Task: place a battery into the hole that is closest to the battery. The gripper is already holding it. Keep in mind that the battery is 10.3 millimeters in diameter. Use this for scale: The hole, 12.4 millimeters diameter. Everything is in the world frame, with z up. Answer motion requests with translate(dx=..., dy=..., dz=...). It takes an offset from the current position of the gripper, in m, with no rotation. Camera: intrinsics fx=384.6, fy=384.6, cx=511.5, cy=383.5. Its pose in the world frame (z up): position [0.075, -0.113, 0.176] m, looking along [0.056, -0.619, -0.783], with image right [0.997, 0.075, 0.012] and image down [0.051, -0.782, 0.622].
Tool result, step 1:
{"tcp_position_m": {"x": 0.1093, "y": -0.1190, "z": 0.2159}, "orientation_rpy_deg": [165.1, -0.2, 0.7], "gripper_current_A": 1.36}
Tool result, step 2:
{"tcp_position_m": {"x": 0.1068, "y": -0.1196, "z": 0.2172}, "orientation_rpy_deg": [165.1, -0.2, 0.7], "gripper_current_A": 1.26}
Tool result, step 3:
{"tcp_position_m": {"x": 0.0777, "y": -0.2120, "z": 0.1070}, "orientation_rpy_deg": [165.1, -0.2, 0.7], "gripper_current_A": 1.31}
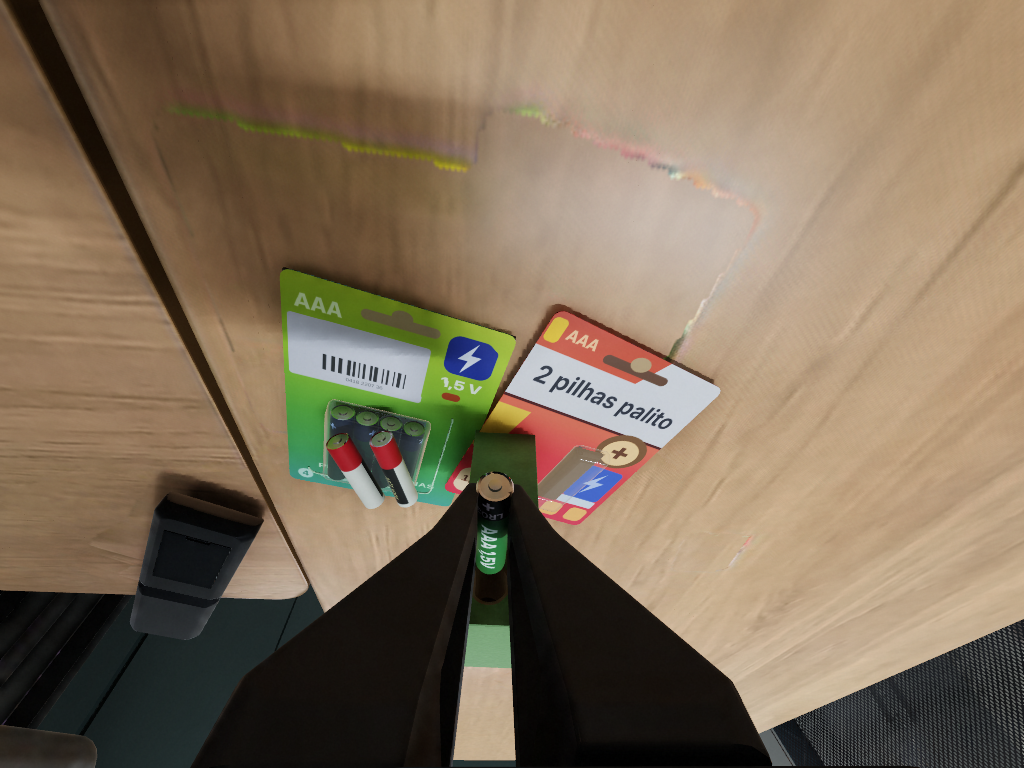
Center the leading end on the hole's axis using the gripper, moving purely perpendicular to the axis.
translate(dx=0.0000, dy=0.0000, dz=0.0064)
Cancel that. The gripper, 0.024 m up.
translate(dx=0.0000, dy=0.0000, dz=0.0240)
